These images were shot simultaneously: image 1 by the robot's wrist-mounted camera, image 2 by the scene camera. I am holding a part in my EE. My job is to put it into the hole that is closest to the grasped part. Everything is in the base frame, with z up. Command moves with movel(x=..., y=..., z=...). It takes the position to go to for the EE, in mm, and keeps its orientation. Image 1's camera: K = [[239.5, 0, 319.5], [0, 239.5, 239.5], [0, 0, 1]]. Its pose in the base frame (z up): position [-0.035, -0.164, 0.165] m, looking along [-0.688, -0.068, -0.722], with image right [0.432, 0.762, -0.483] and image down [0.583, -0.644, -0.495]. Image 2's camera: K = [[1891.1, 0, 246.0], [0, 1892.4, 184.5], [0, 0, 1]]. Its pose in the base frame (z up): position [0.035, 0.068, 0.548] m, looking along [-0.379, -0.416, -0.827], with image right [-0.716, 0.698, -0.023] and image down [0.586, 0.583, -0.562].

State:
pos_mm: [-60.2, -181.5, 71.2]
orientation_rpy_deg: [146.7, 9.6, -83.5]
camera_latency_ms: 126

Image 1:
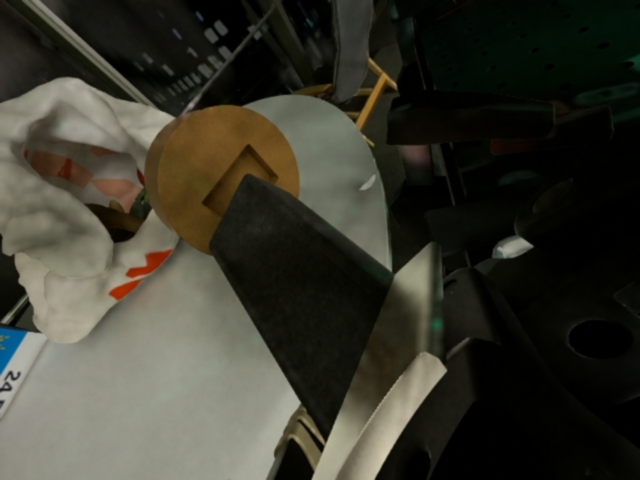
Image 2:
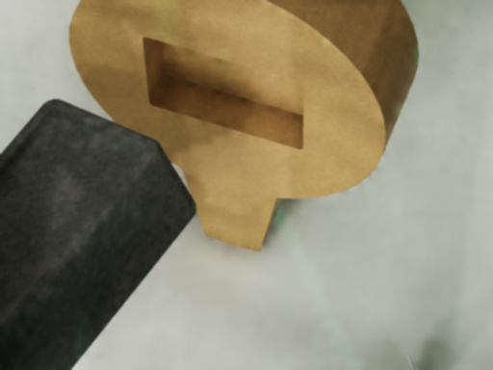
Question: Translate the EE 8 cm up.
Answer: movel(x=-60.2, y=-181.5, z=151.2)
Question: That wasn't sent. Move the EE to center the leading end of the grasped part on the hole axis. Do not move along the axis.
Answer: movel(x=-68.1, y=-164.4, z=68.4)
